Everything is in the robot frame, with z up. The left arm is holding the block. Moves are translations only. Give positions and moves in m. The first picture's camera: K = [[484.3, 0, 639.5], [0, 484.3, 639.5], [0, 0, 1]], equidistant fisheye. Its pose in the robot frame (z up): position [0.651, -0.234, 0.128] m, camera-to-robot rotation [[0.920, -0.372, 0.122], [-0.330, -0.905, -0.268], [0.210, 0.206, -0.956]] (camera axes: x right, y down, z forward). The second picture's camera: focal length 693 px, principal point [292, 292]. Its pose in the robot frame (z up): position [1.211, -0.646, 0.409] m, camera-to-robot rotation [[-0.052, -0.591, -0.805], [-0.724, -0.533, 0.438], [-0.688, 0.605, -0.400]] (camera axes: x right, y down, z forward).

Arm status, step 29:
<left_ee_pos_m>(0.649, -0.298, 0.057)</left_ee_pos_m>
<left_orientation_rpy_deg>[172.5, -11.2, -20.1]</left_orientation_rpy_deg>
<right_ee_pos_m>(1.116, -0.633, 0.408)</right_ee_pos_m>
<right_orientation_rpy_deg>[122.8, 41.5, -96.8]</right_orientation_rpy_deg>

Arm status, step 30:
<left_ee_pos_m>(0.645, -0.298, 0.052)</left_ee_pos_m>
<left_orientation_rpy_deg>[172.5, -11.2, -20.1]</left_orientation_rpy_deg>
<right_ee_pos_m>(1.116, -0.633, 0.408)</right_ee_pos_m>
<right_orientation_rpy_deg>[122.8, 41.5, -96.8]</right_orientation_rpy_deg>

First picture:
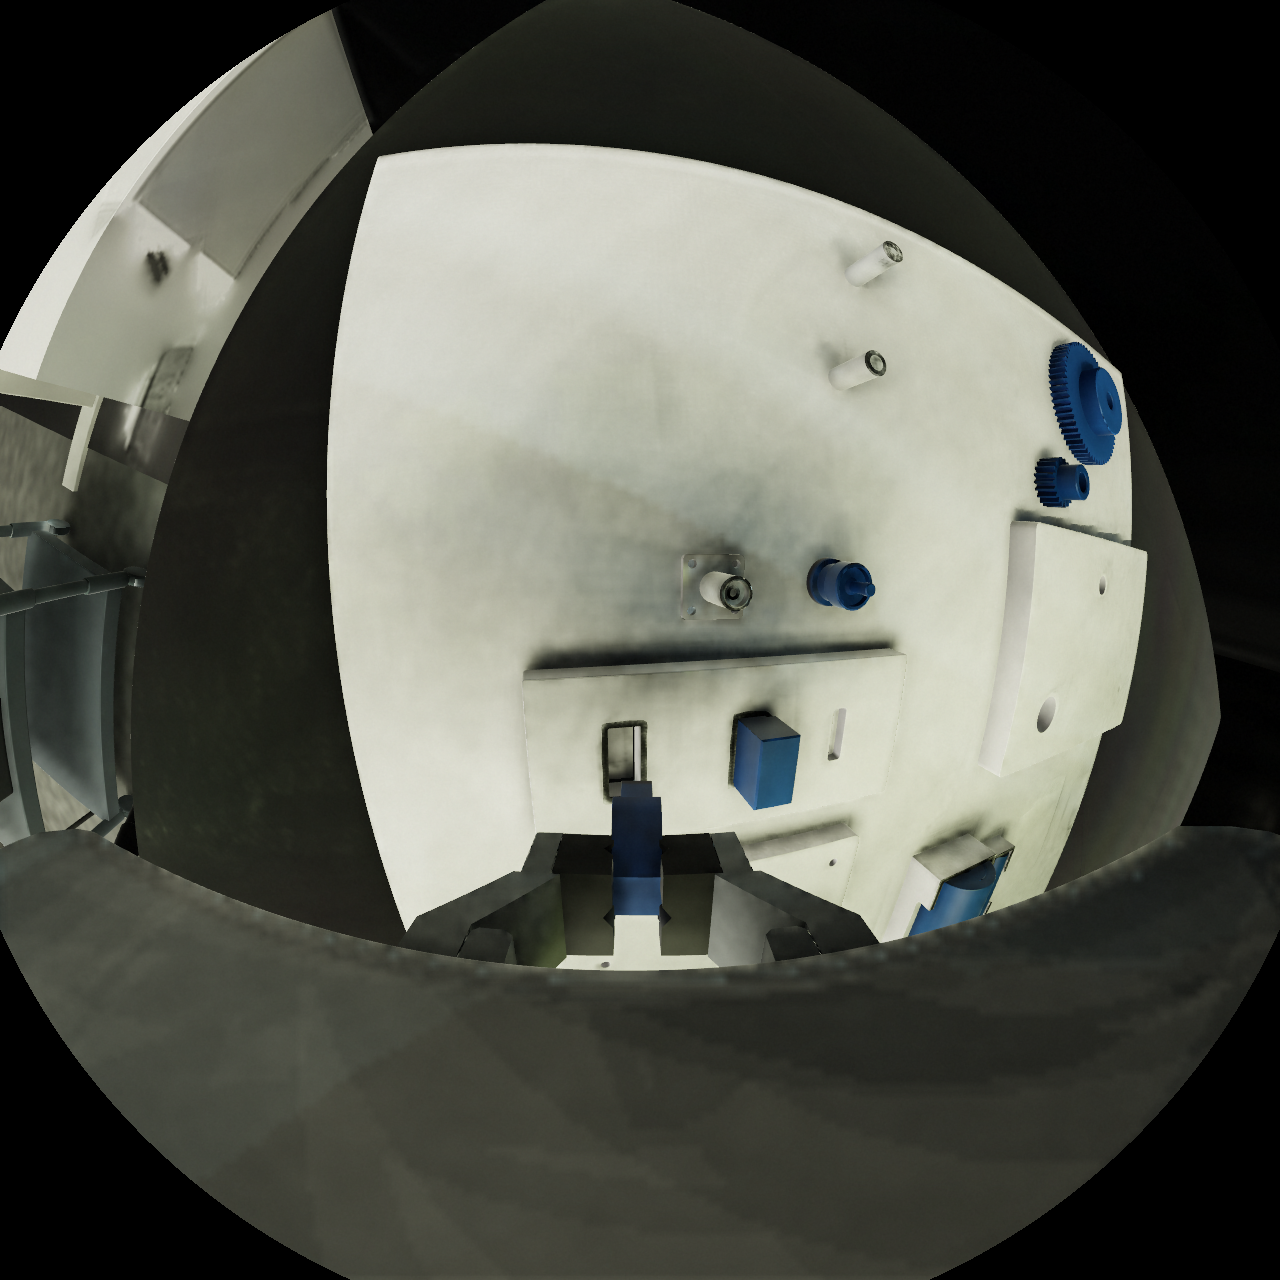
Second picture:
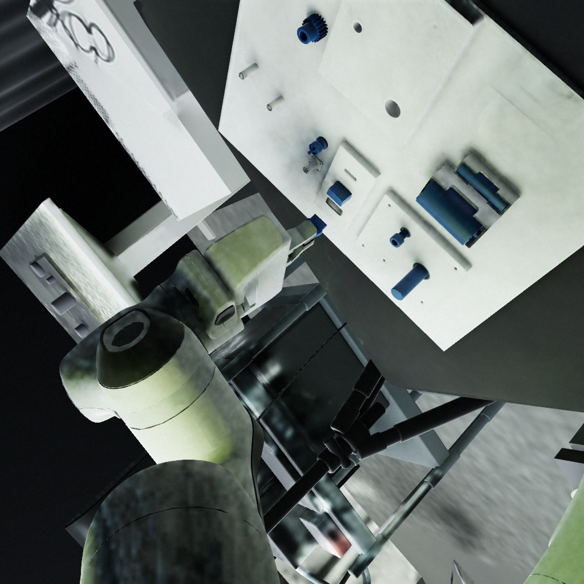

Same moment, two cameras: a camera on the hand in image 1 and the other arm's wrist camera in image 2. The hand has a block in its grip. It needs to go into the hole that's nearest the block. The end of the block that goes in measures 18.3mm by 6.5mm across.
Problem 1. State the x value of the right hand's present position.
1.116
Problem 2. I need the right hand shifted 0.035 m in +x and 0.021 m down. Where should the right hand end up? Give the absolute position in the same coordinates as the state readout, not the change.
(1.151, -0.633, 0.387)
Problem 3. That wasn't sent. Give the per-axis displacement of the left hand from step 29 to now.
(-0.004, 0.000, -0.005)
